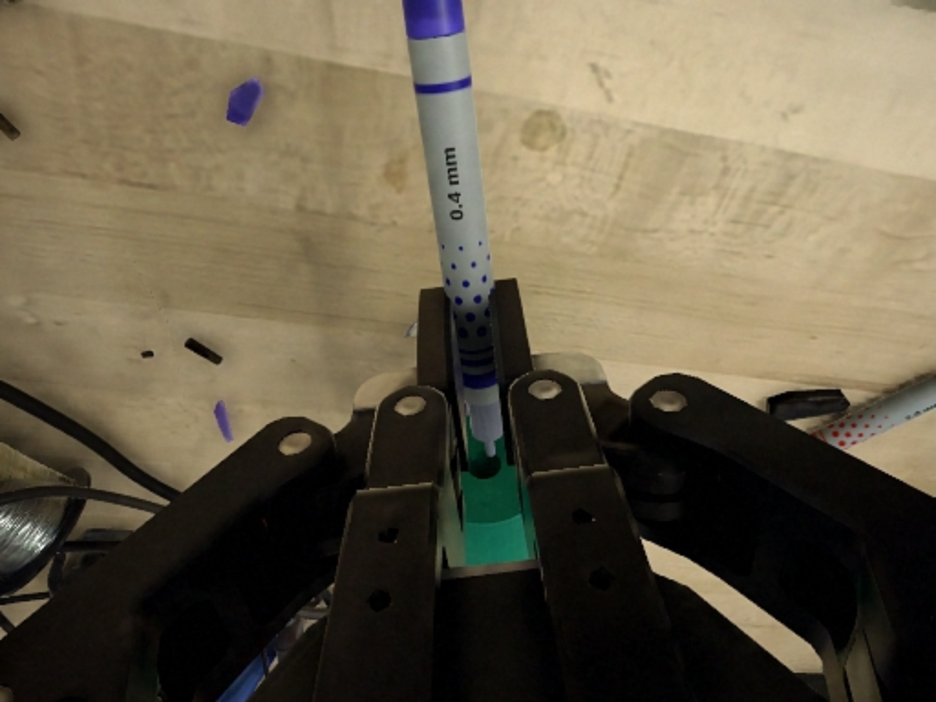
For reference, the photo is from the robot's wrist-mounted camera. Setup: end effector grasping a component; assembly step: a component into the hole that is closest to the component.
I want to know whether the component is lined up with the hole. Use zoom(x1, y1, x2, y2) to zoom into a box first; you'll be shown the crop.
zoom(380, 320, 570, 510)
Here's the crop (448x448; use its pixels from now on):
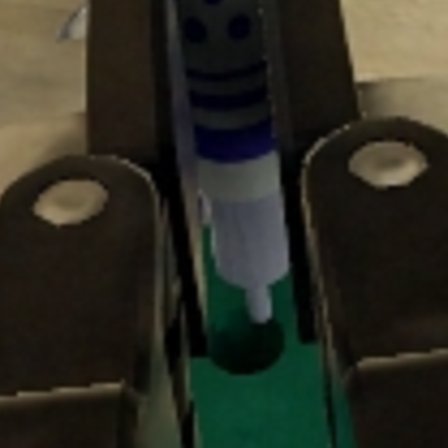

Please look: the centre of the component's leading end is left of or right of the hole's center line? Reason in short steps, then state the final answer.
Leading end at (261, 319), hole at (245, 341)
Gap along the axis ≈ 3.7 mm
Pushed straight in, it lands at (263, 339)
Its miss has a component of 18.0 px right
Scale that way ≈ 9.01 px/mm
Offset = 18.0 / 9.01 = 2.0 mm
Answer: Right

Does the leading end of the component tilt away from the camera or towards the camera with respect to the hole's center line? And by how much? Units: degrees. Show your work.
Leading end at (261, 319)
30 mm back along its center line: (232, 93)
If it were straight, that would be at (244, 131)
The difference has a component of 43.0 px away from the camera
At about 7.39 px/mm, that's 43.0 / 7.39 = 5.8 mm
Its rear end leans asin(5.8 / 30) = 11° that way, so its leading end points towards the camera
Answer: 11° towards
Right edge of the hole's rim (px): (285, 337)
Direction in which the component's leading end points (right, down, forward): [0.11, 0.83, 0.54]
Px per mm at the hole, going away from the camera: 7.4
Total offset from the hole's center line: 2.0 mm
